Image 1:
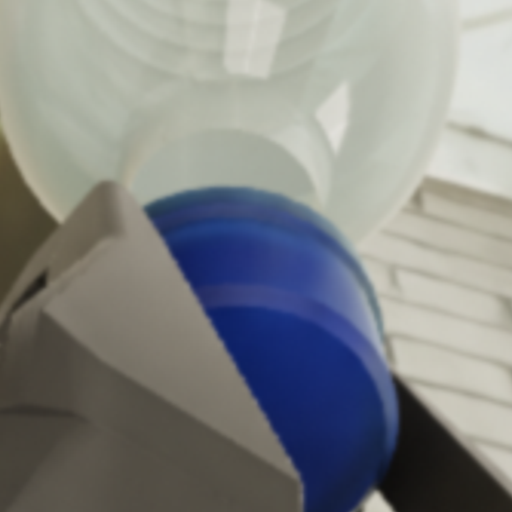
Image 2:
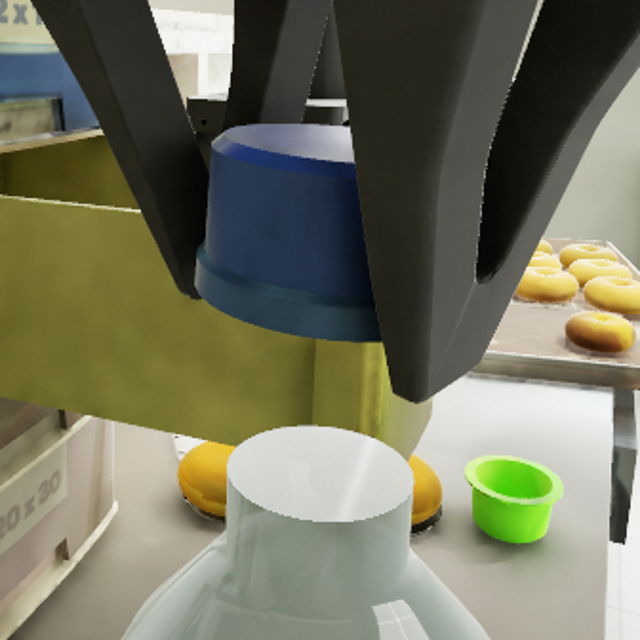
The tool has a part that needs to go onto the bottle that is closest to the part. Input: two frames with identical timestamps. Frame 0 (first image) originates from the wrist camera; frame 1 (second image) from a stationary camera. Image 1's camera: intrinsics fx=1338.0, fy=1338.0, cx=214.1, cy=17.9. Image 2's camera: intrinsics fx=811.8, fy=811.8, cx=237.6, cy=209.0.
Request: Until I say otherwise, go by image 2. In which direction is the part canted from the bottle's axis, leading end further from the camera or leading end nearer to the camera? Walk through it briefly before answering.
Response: If it were straight, the part would be seen about 73° from end-on
It's seen about 71° from end-on
Its back end leans 73 - 71 = 2° nearer to the camera, so its leading end points further from the camera
Answer: Further

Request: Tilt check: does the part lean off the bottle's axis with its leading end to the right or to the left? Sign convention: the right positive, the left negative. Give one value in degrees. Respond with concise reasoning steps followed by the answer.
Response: Leading end at (326, 289)
20 mm back along its center line: (342, 141)
If it were straight, that would be at (333, 140)
The difference has a component of 8.6 px to the right
At about 7.84 px/mm, that's 8.6 / 7.84 = 1.1 mm
Its back end leans asin(1.1 / 20) = 3° that way, so its leading end points to the left
Answer: -3

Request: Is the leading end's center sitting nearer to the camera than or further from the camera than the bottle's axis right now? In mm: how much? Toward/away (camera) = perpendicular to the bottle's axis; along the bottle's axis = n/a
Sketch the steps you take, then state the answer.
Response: Image 2: leading end at (326, 289), bottle at (319, 468)
Image 1: leading end at (221, 327), bottle at (222, 220)
Let g be the gap along the axis, d the offset away from image 2's camera, and s the offset to the right in image 2
s ≈ -0.1 mm
In image 2 it looks 22.9 mm out along the axis: 0.87 g + 0.49 d = 22.9
In image 1 it looks 11.9 mm out along the axis: 0.44 g - 0.9 d = 11.9
Solving: g = 26.5 mm, d = -0.3 mm
Answer: Nearer, 0.3 mm

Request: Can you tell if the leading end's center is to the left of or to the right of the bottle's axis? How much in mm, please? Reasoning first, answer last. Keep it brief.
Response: Leading end at (326, 289), bottle at (319, 468)
Gap along the axis ≈ 26.4 mm
Pushed straight on, it lands at (318, 469)
Its miss has a component of 0.6 px to the left
Scale that way ≈ 7.17 px/mm
Offset = 0.6 / 7.17 = 0.1 mm
Answer: Left, 0.1 mm
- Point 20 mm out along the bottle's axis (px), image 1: (222, 297)
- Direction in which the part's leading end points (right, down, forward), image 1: [-0.05, -0.33, 0.94]
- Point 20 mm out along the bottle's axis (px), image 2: (325, 334)
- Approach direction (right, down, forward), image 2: [-0.02, 0.98, 0.20]
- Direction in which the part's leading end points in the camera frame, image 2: [-0.07, 0.97, 0.24]
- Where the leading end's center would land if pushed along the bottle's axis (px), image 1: (222, 222)

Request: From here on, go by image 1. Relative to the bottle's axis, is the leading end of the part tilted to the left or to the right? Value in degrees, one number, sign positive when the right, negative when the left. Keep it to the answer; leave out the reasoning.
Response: -3

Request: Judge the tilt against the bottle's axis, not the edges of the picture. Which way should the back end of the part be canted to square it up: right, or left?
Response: It should be canted left.
